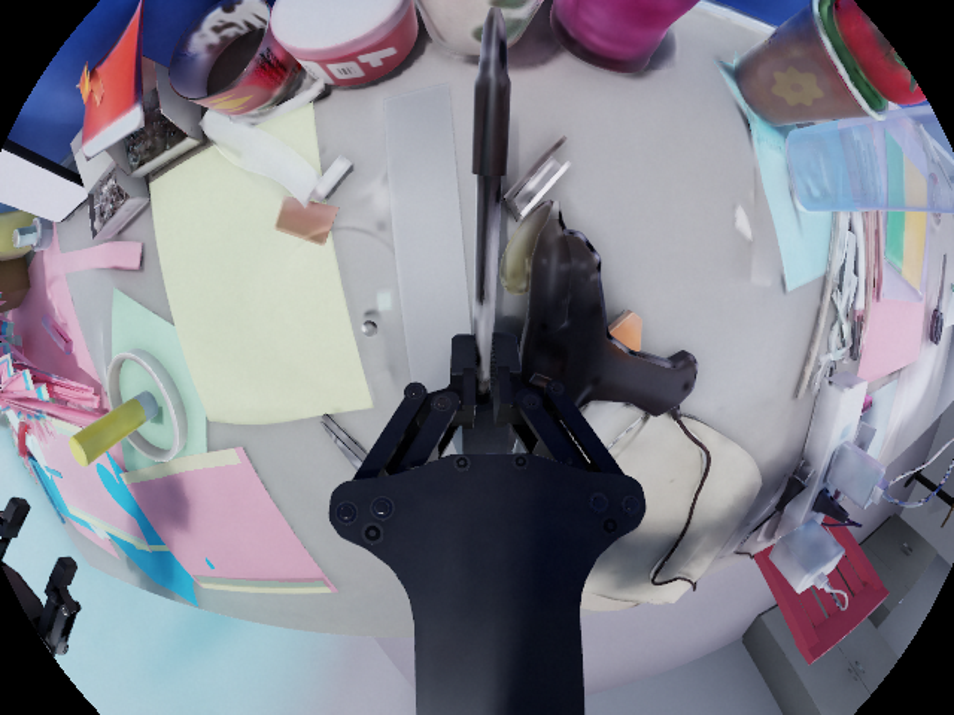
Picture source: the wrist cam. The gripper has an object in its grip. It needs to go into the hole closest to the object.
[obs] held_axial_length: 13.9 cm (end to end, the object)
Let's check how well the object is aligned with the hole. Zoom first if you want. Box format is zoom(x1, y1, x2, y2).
zoom(400, 320, 550, 470)
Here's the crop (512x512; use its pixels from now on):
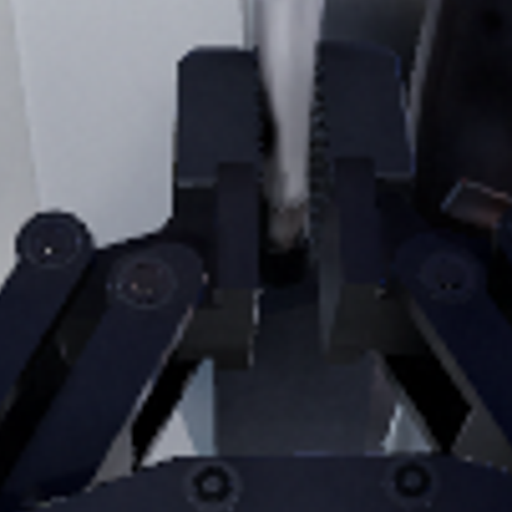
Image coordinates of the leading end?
[276, 236]
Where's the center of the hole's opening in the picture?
[279, 263]
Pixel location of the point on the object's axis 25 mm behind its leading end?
[283, 71]
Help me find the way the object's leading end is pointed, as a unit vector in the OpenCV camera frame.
[-0.02, 0.79, 0.61]
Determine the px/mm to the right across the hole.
7.7
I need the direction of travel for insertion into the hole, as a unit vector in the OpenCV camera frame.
[-0.02, 0.79, 0.62]
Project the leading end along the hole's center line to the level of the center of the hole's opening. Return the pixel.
[274, 279]
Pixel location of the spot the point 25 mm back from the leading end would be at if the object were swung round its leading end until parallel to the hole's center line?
[281, 71]
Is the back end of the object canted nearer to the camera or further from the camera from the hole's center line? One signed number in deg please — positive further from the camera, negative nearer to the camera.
0
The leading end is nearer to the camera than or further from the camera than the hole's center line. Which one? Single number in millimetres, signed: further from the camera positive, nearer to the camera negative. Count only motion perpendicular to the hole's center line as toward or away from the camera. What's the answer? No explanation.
-3
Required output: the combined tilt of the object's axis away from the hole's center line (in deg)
0°
